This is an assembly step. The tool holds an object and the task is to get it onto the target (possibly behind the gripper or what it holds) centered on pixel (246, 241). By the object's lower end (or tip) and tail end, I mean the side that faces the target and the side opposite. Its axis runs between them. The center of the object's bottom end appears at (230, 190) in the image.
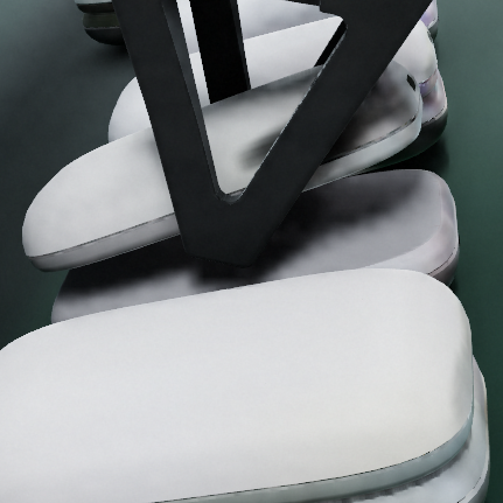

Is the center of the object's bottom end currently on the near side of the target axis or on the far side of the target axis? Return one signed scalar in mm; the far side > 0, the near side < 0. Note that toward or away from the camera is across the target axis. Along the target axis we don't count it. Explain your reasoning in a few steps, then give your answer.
Lower end at (230, 190), target at (246, 241)
Gap along the axis ≈ 12.3 mm
Pushed straight on, it lands at (245, 236)
Its miss has a component of 4.6 px to the far side
Scale that way ≈ 1.69 px/mm
Offset = 4.6 / 1.69 = 2.7 mm
Final answer: 2.7
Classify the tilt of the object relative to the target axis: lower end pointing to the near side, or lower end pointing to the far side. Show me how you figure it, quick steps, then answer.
If it were straight, the object would be seen about 69° from end-on
It's seen about 78° from end-on
Its tail end leans 78 - 69 = 9° to the far side, so its lower end points to the near side
Final answer: Near side
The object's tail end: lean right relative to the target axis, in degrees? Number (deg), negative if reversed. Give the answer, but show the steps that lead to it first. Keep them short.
Lower end at (230, 190)
10 mm back along its center line: (214, 150)
If it were straight, that would be at (218, 151)
The difference has a component of 3.9 px left
At about 4.34 px/mm, that's 3.9 / 4.34 = 0.9 mm
Its tail end leans asin(0.9 / 10) = 5° that way, so its lower end points right
Final answer: -5
